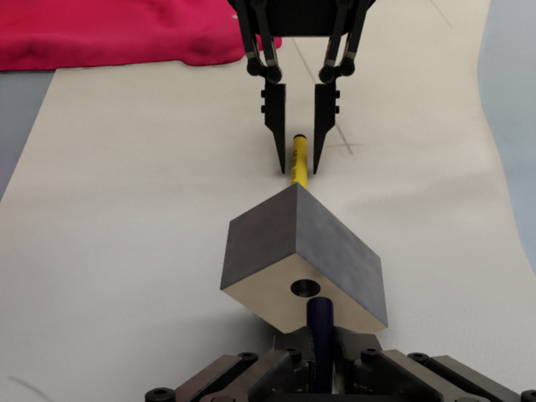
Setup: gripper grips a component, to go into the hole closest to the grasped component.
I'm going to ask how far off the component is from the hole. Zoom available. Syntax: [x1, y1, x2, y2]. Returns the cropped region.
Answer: [240, 232, 410, 402]
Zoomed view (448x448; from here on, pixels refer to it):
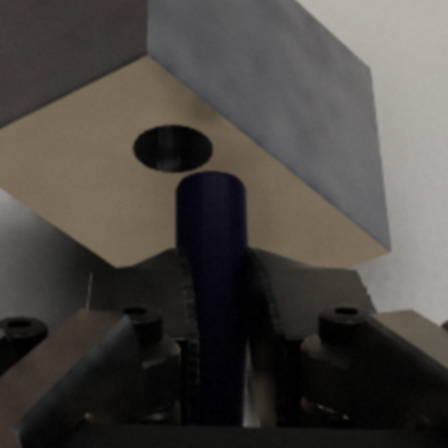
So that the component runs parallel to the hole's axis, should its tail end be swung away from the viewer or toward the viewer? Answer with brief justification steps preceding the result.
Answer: Leading end at (210, 185)
30 mm back along its center line: (214, 373)
If it were straight, that would be at (213, 360)
The difference has a component of 15.6 px away from the viewer
At about 3.44 px/mm, that's 15.6 / 3.44 = 4.5 mm
Its tail end leans asin(4.5 / 30) = 9° that way, so its leading end points toward the viewer
Answer: toward
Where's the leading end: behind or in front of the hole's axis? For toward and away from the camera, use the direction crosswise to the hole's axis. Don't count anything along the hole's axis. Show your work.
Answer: Leading end at (210, 185), hole at (173, 149)
Gap along the axis ≈ 9.7 mm
Pushed straight in, it lands at (210, 136)
Its miss has a component of 13.7 px toward the viewer
Scale that way ≈ 3.69 px/mm
Offset = 13.7 / 3.69 = 3.7 mm
Answer: in front
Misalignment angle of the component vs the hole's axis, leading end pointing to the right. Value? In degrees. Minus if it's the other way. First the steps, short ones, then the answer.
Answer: Leading end at (210, 185)
30 mm back along its center line: (214, 373)
If it were straight, that would be at (213, 360)
The difference has a component of 1.5 px to the right
At about 6.99 px/mm, that's 1.5 / 6.99 = 0.2 mm
Its tail end leans asin(0.2 / 30) = 0° that way
Answer: 0
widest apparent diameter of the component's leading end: 71 px
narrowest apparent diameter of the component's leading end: 32 px
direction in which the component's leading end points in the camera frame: [0.04, -0.80, 0.60]
